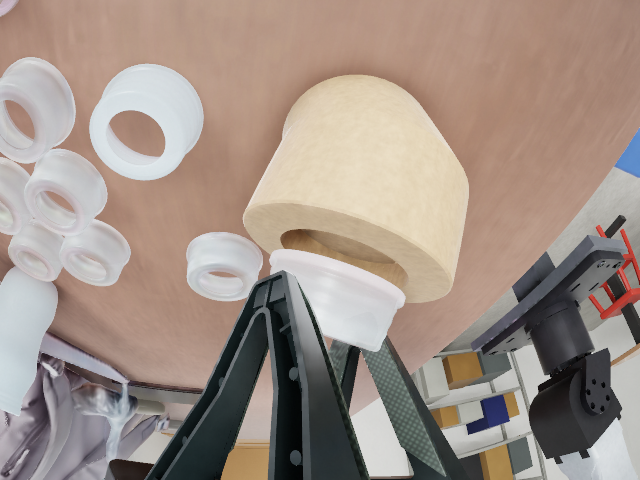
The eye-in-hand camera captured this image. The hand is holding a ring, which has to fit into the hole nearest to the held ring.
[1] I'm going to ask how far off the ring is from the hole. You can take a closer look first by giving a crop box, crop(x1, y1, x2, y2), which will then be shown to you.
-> crop(260, 130, 490, 360)
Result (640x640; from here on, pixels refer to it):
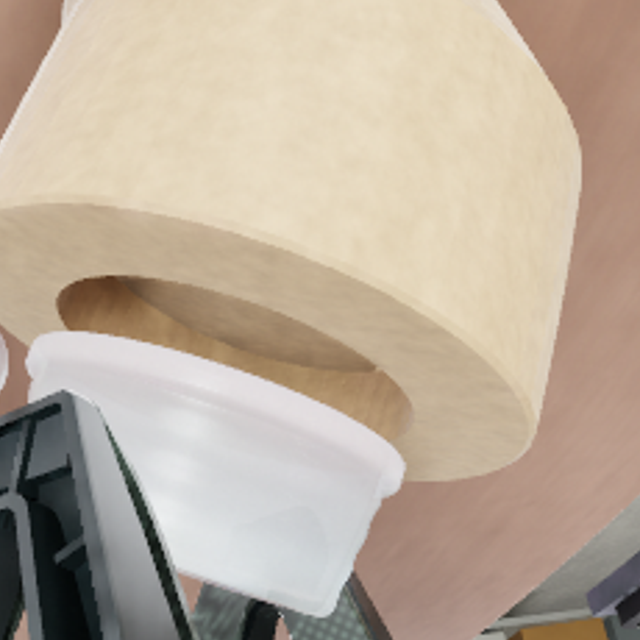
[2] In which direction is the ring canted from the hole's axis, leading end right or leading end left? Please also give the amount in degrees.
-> 1° left
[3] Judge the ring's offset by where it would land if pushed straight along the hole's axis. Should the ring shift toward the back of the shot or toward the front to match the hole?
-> Toward the back
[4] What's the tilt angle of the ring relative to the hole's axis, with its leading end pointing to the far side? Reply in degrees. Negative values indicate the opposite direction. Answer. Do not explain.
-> -4
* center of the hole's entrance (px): (231, 371)
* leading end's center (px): (216, 411)
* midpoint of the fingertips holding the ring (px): (168, 496)
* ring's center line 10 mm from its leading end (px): (187, 494)
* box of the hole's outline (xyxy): [56, 275, 413, 445]
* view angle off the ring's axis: 79°
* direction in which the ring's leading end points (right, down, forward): [0.33, -0.90, 0.28]
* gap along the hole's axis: 7 mm
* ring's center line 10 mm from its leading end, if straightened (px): (187, 493)
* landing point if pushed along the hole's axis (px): (235, 360)
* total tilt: 4°
